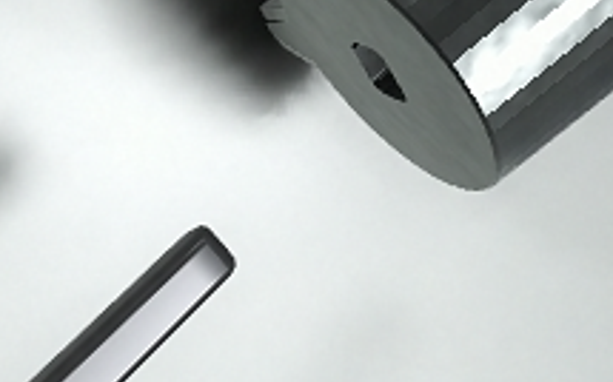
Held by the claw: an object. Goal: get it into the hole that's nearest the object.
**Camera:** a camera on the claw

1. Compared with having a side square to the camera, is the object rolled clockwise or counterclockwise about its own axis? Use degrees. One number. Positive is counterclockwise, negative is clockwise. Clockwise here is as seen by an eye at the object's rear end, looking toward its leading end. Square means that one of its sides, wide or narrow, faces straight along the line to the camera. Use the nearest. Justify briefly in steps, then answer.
Across its leading end, its midline runs from [203, 221] to [237, 262]
Square to the camera, that would run from [200, 222] to [240, 262]
So it's rolled about 20° clockwise
Answer: -20
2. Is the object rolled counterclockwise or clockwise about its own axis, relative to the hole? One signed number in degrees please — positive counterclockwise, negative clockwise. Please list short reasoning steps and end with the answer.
Across its leading end, its midline runs from [203, 221] to [237, 262]
Matched to the hole, that would run from [206, 222] to [234, 261]
So it's rolled about 14° counterclockwise
Answer: 14
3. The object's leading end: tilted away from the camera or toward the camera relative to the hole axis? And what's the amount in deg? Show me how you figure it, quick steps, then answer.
If it were straight, the object would be seen about 83° from end-on
It's seen about 74° from end-on
Its rear end leans 83 - 74 = 9° toward the camera, so its leading end points away from the camera
Answer: away, 9°
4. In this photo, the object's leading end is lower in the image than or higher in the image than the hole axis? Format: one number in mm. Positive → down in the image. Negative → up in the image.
5.0
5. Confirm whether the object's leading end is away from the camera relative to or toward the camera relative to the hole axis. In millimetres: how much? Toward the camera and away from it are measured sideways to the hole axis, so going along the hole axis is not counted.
toward, 7.7 mm
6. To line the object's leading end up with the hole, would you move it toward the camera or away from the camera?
away
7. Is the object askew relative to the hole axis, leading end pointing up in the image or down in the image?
up
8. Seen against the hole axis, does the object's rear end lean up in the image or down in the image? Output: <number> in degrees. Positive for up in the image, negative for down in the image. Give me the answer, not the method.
-5
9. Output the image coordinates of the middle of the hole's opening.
[378, 72]
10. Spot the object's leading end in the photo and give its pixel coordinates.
[220, 242]
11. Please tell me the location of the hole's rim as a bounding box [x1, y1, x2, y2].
[351, 43, 406, 102]
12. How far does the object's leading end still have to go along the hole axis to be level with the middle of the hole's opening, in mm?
37.6 mm
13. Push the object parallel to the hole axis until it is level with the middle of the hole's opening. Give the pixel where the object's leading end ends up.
[412, 85]
